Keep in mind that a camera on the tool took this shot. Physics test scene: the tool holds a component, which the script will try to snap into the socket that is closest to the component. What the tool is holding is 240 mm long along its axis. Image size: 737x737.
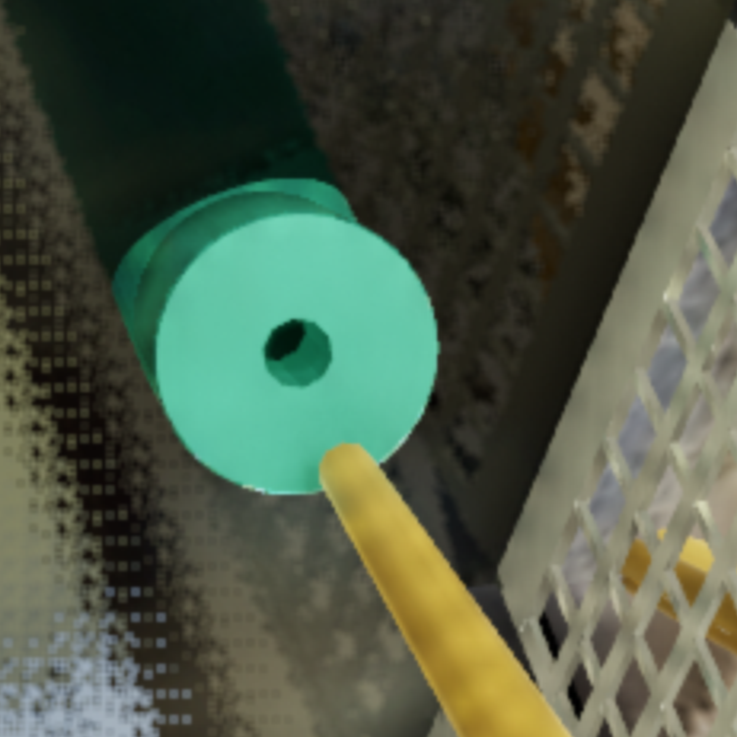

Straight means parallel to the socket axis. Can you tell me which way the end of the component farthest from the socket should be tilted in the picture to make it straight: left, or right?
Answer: Left
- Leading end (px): (343, 466)

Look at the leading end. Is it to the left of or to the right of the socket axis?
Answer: Right
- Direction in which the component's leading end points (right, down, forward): [-0.33, -0.12, 0.94]

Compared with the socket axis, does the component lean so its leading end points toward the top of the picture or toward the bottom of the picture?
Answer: Up

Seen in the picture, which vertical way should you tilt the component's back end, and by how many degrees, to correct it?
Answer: Up, 8°
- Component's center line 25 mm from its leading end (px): (401, 557)

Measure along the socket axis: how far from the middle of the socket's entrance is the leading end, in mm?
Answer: Unclear when looking along the axis: probably 0 to 12 mm. A look from the side would settle it.

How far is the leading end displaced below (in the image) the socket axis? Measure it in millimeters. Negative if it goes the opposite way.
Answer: 9.4
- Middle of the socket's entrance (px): (297, 353)
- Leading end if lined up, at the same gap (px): (302, 357)
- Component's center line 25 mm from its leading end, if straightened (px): (382, 512)
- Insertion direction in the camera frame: [-0.27, 0.03, 0.96]
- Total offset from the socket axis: 10.1 mm
